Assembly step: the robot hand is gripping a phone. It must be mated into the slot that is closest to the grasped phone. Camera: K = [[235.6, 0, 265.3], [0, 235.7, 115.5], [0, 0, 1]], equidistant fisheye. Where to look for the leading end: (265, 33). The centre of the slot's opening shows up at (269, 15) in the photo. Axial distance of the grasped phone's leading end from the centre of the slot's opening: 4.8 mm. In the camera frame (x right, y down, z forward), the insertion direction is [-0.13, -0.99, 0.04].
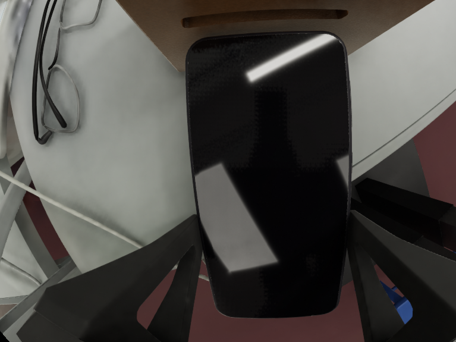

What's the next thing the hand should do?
Tilt the phone's back end 5° to the right and 4° nearer to the camera, pivoting on its leading end. Turn it 10° clockwise, as seen from its back end. Move the phone 2.9 mm to the right and 7.1 mm nearer to the camera. Then slide it straight in.
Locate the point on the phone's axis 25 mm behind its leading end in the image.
(267, 92)
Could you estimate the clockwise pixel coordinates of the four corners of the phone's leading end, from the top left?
(195, 36), (335, 29), (330, 34), (201, 41)
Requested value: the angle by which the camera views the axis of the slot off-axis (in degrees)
63
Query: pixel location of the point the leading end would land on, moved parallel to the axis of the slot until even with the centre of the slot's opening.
(263, 23)
